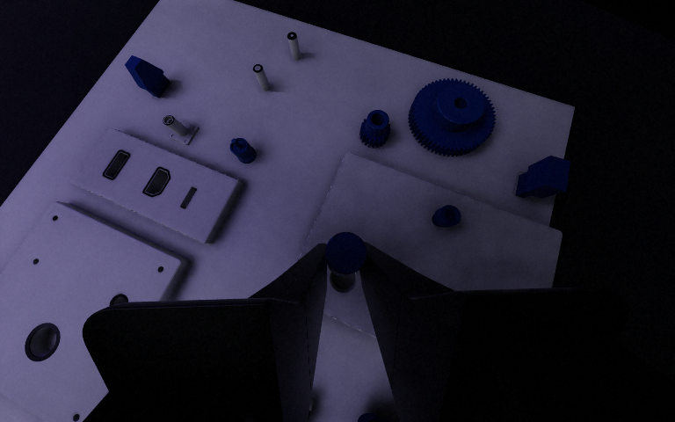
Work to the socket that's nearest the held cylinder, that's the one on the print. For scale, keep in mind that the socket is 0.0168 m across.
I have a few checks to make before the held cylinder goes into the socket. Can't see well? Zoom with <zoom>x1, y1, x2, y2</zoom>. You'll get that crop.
<zoom>280, 210, 390, 320</zoom>
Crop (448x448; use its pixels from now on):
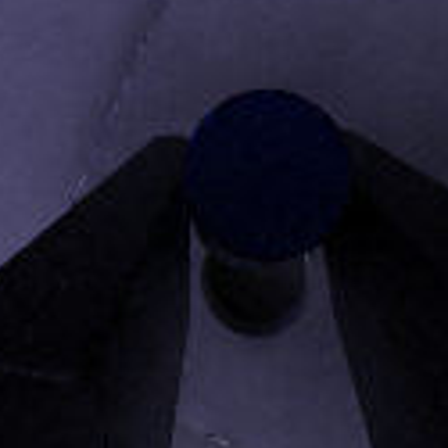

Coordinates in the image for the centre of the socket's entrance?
(256, 278)

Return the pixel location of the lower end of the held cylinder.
(247, 212)

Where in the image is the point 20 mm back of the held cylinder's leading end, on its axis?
(254, 200)

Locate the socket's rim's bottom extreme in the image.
(257, 336)

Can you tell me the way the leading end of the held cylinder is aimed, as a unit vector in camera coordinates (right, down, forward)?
[-0.02, 0.31, 0.95]

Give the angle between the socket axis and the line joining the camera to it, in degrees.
5

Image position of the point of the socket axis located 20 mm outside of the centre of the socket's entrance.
(257, 293)

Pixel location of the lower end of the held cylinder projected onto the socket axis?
(257, 282)

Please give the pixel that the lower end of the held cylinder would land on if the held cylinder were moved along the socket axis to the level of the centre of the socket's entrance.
(247, 211)

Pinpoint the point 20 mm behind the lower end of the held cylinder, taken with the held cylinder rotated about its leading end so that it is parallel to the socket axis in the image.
(246, 216)

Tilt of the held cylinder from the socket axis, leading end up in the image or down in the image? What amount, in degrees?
6° down

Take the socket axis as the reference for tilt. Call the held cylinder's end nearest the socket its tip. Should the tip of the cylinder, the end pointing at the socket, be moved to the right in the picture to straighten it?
Yes

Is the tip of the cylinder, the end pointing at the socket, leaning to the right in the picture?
No

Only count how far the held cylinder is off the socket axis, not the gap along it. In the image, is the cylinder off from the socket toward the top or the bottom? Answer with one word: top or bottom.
top
